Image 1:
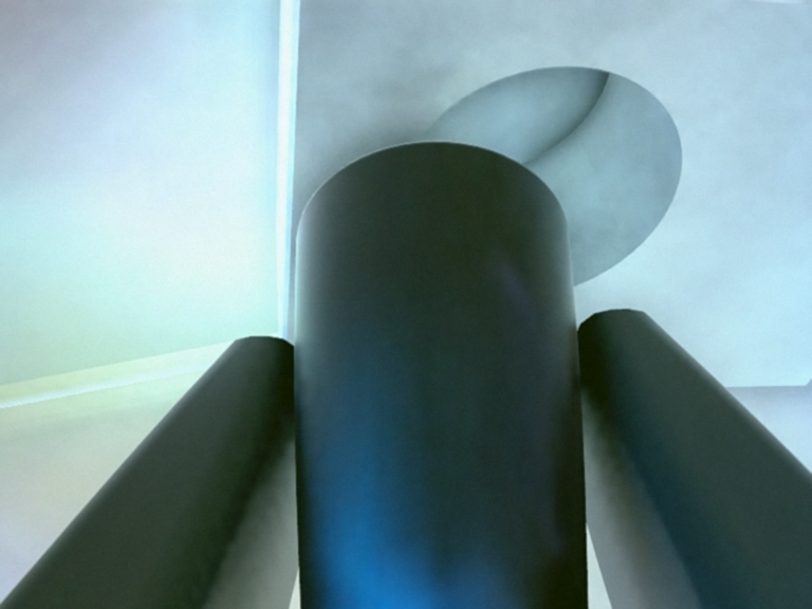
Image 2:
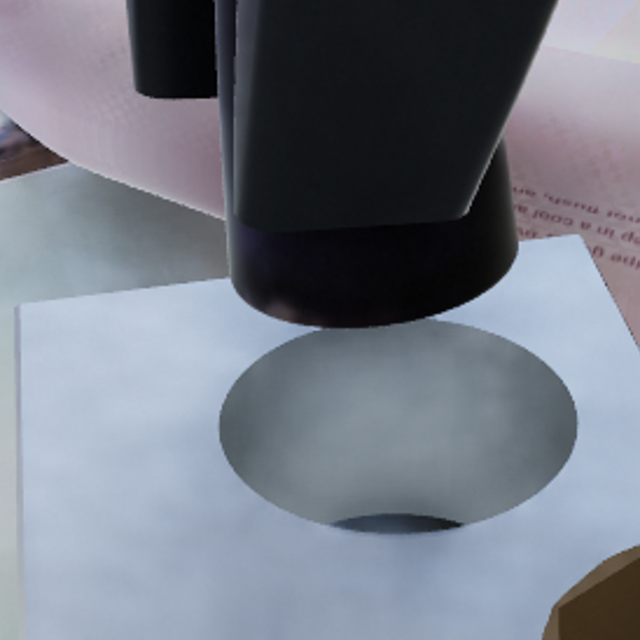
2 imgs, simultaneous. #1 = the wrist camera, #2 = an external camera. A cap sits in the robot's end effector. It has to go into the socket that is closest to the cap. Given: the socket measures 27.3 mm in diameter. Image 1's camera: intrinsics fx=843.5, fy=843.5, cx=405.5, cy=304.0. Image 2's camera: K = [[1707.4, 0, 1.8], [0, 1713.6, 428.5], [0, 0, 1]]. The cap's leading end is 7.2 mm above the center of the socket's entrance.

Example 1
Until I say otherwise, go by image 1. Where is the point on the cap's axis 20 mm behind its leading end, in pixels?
(438, 448)
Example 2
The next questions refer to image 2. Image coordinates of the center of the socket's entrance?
(394, 417)
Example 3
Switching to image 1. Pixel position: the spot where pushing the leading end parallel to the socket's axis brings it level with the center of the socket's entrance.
(420, 191)
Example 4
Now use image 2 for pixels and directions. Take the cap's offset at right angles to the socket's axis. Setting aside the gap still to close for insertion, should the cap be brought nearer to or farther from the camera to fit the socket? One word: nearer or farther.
nearer
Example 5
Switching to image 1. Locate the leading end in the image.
(432, 245)
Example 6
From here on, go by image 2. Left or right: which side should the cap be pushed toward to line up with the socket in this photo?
right
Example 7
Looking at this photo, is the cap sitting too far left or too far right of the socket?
It's sitting too far left.
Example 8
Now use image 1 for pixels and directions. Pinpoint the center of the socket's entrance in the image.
(537, 197)
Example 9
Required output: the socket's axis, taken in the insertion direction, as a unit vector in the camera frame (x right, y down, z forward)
[-0.12, -0.72, 0.68]
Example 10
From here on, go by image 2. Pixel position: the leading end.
(371, 262)
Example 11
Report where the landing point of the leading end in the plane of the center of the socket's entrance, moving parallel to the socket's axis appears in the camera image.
(373, 336)
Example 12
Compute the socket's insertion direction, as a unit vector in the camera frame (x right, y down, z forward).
[0.15, 0.79, 0.60]
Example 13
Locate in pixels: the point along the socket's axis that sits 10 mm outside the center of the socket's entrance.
(392, 311)
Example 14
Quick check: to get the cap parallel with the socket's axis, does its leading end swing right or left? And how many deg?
4° left
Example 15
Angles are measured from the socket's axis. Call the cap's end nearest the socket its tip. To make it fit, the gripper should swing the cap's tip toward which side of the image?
Left
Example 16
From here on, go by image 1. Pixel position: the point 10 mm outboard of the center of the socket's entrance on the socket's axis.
(563, 271)
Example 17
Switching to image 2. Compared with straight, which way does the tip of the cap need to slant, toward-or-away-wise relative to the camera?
Away from the camera
